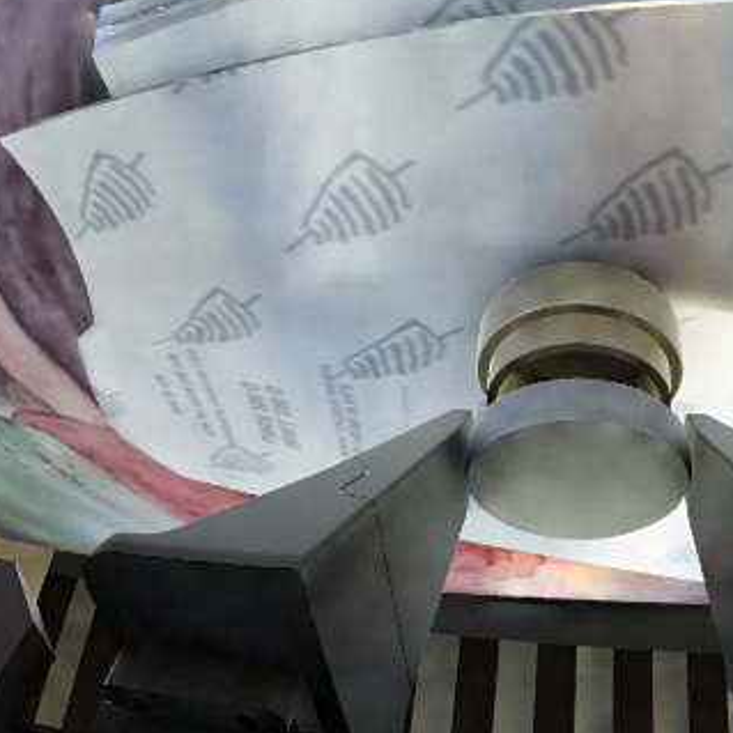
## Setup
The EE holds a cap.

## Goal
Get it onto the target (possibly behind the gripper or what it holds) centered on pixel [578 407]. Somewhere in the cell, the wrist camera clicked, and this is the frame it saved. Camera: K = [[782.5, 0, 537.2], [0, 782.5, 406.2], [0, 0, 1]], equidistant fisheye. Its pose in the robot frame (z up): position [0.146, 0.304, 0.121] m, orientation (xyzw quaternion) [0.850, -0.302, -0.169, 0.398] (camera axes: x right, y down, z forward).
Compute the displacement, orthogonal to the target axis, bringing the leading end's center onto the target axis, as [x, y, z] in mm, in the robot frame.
[1.7, 2.3, 0.0]

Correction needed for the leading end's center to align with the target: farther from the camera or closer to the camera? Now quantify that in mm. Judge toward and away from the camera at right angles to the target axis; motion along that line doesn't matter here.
3 mm closer

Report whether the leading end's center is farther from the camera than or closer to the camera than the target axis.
Farther

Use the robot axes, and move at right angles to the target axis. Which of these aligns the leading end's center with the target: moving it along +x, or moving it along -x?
+x

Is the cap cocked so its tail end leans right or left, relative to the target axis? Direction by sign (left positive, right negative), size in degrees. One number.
0

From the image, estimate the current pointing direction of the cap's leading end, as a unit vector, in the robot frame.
[0.00, 0.01, -1.00]

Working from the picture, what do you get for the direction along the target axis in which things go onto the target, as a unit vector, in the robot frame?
[0.00, 0.00, -1.00]
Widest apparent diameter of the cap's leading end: 221 px
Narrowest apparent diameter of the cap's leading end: 129 px
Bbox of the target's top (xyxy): [486, 342, 672, 460]
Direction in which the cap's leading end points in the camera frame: [0.04, -0.78, 0.62]
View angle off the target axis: 51°
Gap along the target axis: 7 mm
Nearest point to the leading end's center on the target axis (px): (578, 439)
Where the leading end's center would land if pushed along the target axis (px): (579, 417)
